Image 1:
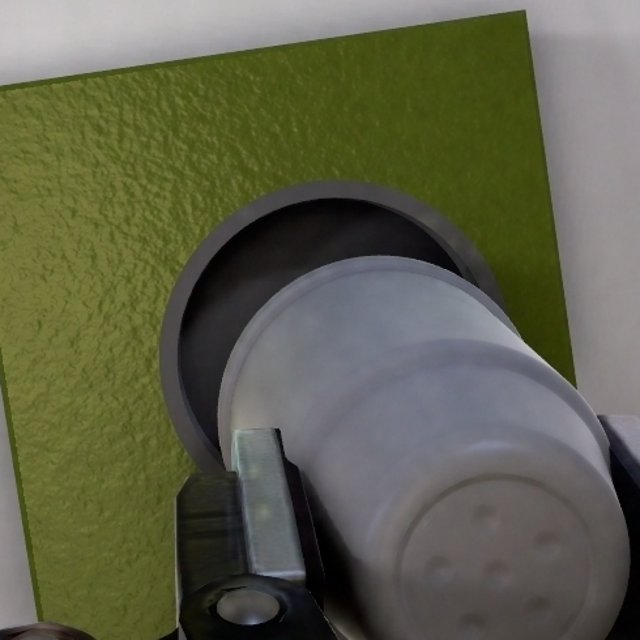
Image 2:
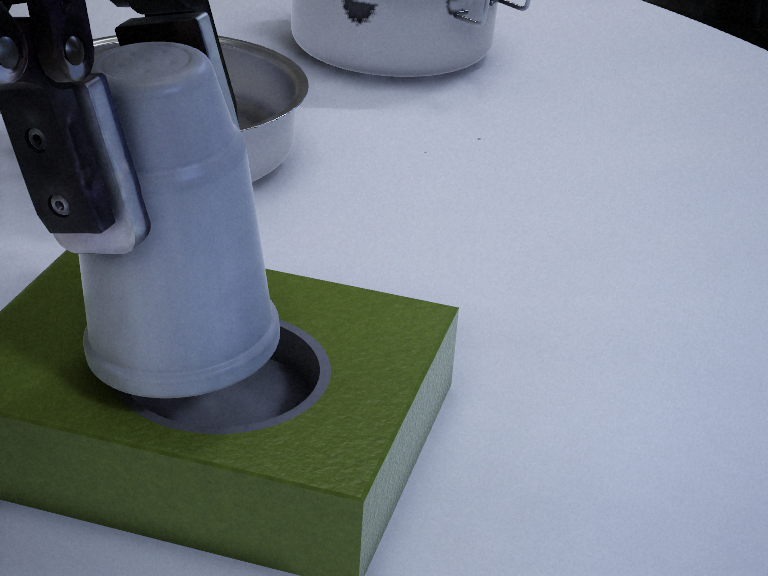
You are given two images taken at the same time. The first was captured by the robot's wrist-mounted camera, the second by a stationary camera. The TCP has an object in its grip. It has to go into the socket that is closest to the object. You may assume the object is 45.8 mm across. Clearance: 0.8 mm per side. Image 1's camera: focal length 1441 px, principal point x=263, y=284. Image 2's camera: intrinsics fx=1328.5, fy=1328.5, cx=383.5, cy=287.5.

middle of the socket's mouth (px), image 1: x=336, y=357
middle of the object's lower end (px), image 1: x=375, y=412
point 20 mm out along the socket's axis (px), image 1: x=348, y=372
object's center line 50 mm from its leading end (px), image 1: x=449, y=511
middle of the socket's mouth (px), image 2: x=221, y=367
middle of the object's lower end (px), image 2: x=183, y=343
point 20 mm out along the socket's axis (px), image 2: x=221, y=296
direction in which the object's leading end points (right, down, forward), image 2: [0.04, 0.85, 0.52]
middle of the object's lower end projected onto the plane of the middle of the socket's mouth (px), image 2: x=184, y=369
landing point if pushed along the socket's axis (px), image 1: x=370, y=405

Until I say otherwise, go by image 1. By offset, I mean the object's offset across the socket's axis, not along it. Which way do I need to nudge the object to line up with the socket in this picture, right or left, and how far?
Left, 5 mm

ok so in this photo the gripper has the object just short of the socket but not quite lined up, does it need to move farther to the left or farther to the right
farther to the left

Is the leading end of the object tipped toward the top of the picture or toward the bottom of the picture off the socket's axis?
up

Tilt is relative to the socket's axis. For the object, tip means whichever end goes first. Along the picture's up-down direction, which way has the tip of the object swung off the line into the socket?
Upward

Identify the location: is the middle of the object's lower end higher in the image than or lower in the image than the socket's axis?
lower

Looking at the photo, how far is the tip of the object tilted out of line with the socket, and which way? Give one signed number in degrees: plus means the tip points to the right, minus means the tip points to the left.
-3°

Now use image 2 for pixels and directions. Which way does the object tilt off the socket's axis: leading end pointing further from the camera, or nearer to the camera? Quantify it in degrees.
0°
